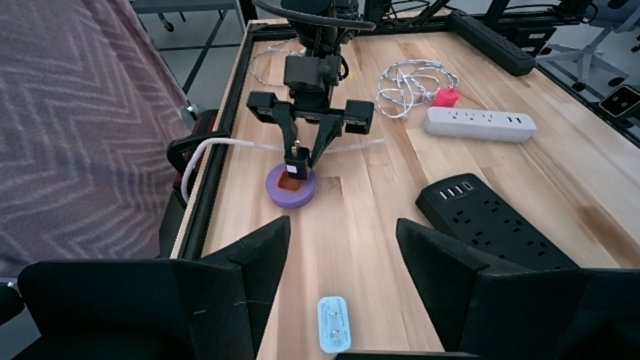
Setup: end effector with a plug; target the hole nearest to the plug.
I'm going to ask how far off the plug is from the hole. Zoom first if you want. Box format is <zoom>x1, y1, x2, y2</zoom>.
<zoom>260, 100, 360, 200</zoom>
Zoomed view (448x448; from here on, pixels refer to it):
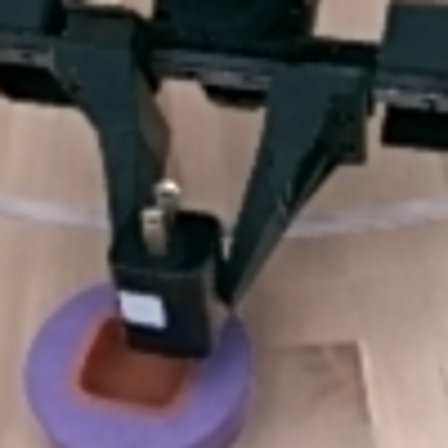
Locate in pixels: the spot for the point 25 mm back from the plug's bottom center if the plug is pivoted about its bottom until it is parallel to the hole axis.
(169, 276)
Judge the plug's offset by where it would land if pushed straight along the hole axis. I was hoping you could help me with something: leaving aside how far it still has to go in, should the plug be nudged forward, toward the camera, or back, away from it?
forward
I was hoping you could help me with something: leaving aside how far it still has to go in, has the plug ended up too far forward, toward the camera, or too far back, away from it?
back
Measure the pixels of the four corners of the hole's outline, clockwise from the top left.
(105, 312), (201, 330), (172, 412), (71, 391)
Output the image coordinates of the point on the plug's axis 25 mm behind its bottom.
(169, 270)
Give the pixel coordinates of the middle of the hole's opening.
(137, 360)
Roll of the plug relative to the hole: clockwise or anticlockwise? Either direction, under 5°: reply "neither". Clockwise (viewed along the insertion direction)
neither
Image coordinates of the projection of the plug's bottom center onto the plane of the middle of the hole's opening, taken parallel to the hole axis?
(179, 338)
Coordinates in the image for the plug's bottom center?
(177, 324)
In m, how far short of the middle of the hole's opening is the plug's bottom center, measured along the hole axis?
Hard to tell from this far: roughly 0.0000 to 0.0330 m. A closer look would help.
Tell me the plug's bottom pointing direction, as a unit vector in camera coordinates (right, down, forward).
[0.03, 0.66, 0.75]
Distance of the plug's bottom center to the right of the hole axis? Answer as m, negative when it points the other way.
0.0153
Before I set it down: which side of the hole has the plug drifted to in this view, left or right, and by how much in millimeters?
Right, 15.3 millimeters
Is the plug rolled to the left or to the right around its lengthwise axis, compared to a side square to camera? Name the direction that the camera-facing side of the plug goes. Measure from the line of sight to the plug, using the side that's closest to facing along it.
Left
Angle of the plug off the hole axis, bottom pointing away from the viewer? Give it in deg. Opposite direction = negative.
-6
